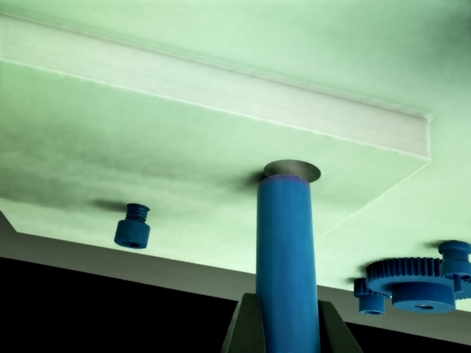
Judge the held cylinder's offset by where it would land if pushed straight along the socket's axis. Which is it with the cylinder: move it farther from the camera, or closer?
Move it closer to the camera, 3.1 mm.
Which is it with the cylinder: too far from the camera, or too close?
Too far from the camera, 3.1 mm.
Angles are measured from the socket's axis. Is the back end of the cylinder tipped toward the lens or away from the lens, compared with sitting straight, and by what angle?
Toward the lens, 7.0°
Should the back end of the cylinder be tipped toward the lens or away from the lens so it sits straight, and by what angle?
Away from the lens, 7.0°
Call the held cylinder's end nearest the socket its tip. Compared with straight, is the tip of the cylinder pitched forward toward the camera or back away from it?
The tip is pitched back away from the camera.
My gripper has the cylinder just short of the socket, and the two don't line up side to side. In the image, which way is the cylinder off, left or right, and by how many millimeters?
Left, 2.1 mm
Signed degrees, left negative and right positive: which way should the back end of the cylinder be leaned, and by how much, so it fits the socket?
-5.4°
